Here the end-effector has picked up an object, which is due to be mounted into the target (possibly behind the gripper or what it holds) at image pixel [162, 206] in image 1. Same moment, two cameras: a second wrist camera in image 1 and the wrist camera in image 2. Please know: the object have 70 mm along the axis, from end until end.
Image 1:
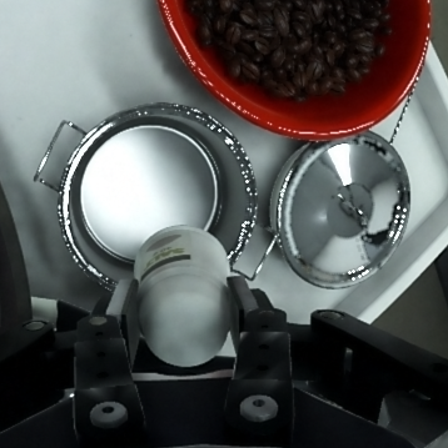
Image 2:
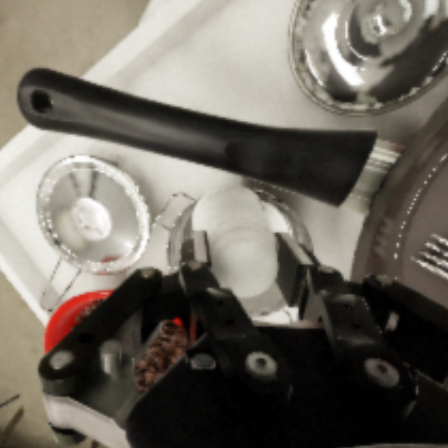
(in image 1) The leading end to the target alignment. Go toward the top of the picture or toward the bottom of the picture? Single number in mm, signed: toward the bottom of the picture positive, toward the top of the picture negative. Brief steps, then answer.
Leading end at x=181, y=270, target at x=162, y=206
Gap along the axis ≈ 6.6 mm
Pushed straight in, it lands at x=178, y=266
Its miss has a component of 60.8 px toward the bottom of the picture
Scale that way ≈ 1.97 px/mm
Offset = 60.8 / 1.97 = 30.9 mm
So: -30.9
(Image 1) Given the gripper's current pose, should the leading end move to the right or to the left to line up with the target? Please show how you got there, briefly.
Leading end at x=181, y=270, target at x=162, y=206
Gap along the axis ≈ 6.6 mm
Pushed straight in, it lands at x=178, y=266
Its miss has a component of 15.4 px to the right
Scale that way ≈ 2.01 px/mm
Offset = 15.4 / 2.01 = 7.7 mm
So: Left
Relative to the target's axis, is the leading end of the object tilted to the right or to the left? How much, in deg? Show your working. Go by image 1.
Leading end at x=181, y=270
50 mm back along its center line: x=184, y=312
If it were straight, that would be at x=213, y=312
The difference has a component of 27.9 px to the left
At about 2.57 px/mm, that's 27.9 / 2.57 = 10.9 mm
Its tail end leans asin(10.9 / 50) = 13° that way, so its leading end points to the right
So: Right, 13 degrees
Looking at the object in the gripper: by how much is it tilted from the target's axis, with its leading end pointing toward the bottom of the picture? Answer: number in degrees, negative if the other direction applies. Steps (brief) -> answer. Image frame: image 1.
Leading end at x=181, y=270
50 mm back along its center line: x=184, y=312
If it were straight, that would be at x=213, y=312
The difference has a component of 1.7 px toward the top of the picture
At about 2.36 px/mm, that's 1.7 / 2.36 = 0.7 mm
Its tail end leans asin(0.7 / 50) = 1° that way, so its leading end points toward the bottom of the picture
So: 1
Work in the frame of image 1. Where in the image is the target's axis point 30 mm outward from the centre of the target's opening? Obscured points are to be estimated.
x=176, y=220
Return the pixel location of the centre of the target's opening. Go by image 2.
x=234, y=259
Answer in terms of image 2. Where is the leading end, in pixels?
x=228, y=219
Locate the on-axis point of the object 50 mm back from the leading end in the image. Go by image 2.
x=240, y=254
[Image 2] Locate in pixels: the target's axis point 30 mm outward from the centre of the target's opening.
x=230, y=281
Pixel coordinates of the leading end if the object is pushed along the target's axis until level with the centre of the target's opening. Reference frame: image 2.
x=229, y=216
